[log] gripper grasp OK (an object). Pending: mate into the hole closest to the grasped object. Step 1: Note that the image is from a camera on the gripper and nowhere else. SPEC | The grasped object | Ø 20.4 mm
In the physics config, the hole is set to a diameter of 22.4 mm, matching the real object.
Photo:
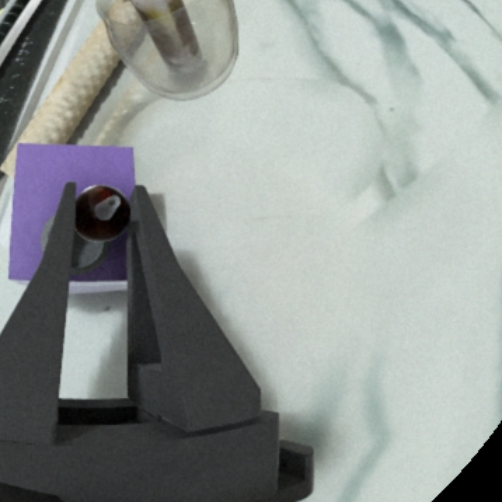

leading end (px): (97, 216)
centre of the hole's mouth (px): (75, 240)
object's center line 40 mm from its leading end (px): (112, 202)
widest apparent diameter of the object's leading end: 52 px
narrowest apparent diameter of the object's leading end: 51 px
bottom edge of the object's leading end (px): (97, 242)
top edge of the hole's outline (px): (76, 213)
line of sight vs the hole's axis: 11°
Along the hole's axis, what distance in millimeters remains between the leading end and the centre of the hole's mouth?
Can't tell exactly from nearly end-on: about 3 to 18 mm. A look from the side would help.
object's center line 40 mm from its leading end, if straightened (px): (114, 181)
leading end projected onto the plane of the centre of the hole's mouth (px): (96, 220)
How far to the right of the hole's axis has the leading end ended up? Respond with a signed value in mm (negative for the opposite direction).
8
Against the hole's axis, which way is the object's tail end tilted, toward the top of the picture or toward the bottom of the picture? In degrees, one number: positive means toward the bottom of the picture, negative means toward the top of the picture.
9
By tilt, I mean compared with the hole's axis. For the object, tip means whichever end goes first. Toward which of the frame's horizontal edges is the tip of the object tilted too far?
Toward the top edge
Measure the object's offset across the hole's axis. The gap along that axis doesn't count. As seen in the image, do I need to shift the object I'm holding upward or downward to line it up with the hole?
downward
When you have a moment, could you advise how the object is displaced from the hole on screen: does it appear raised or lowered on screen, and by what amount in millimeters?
Raised, 9 mm
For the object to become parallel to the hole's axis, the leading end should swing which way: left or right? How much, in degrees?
left, 1°
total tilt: 9°
